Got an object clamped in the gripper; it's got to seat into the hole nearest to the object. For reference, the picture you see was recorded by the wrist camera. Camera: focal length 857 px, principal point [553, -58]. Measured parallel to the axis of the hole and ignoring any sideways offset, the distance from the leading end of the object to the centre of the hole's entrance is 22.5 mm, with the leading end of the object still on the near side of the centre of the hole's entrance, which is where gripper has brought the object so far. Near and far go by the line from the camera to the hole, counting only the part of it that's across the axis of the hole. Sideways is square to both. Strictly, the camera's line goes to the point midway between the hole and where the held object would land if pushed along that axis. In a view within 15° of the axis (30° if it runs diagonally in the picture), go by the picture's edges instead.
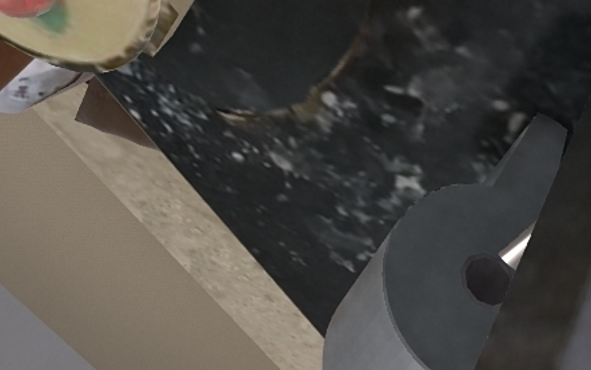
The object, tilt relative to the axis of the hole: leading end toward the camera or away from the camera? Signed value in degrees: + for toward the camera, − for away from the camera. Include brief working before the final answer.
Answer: If it were straight, the object would be seen about 35° from end-on
It's seen about 47° from end-on
Its rear end leans 47 - 35 = 12° away from the camera, so its leading end points toward the camera
=> 12
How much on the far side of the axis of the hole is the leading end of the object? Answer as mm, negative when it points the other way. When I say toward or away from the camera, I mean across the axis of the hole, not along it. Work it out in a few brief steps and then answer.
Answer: Leading end at [510, 263], hole at [488, 281]
Gap along the axis ≈ 22.5 mm
Pushed straight in, it lands at [464, 313]
Its miss has a component of 39.9 px toward the camera
Scale that way ≈ 4.46 px/mm
Offset = 39.9 / 4.46 = 8.9 mm
=> -8.9
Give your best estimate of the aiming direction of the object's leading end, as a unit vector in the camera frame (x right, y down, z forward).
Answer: [-0.57, 0.70, 0.43]
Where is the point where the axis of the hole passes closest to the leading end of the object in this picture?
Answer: [534, 230]
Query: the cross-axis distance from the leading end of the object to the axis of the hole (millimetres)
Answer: 9.0 mm
